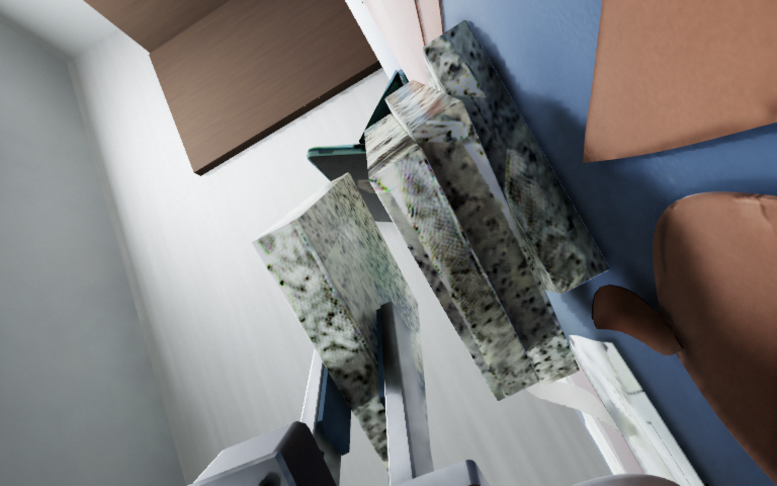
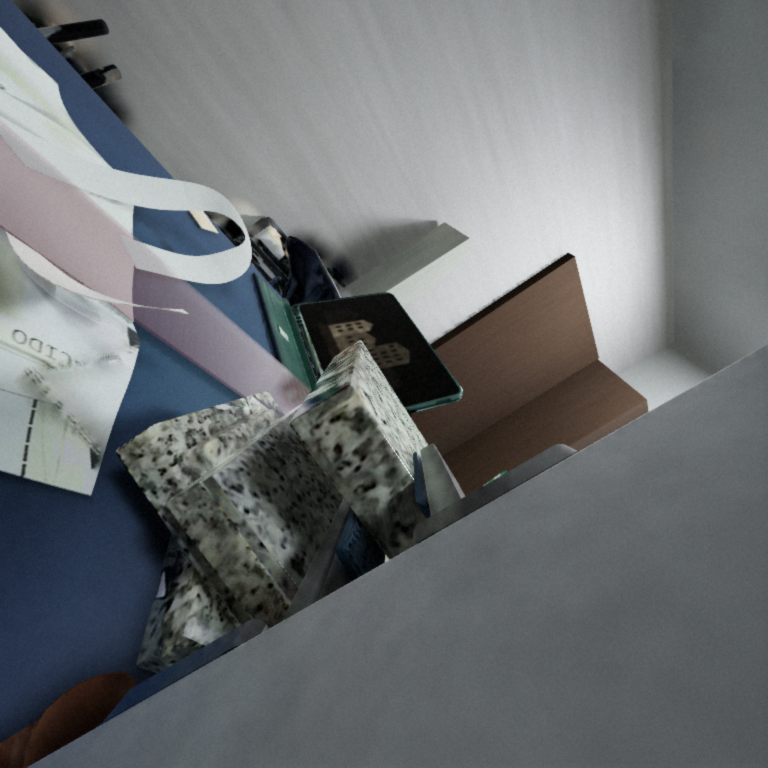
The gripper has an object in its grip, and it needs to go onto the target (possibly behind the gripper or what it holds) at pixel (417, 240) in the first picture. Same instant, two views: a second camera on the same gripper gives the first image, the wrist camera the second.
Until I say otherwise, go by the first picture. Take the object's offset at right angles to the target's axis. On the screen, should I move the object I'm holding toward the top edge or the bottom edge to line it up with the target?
top

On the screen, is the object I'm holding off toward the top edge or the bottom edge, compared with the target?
bottom

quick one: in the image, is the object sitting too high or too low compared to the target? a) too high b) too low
b

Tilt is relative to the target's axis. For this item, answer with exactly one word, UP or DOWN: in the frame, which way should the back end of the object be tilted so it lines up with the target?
DOWN

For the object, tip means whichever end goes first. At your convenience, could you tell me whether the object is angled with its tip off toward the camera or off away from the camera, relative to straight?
Toward

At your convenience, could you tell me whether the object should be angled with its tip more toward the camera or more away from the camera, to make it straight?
Away

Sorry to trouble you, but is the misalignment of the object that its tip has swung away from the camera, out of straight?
No

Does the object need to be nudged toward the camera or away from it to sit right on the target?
Toward it
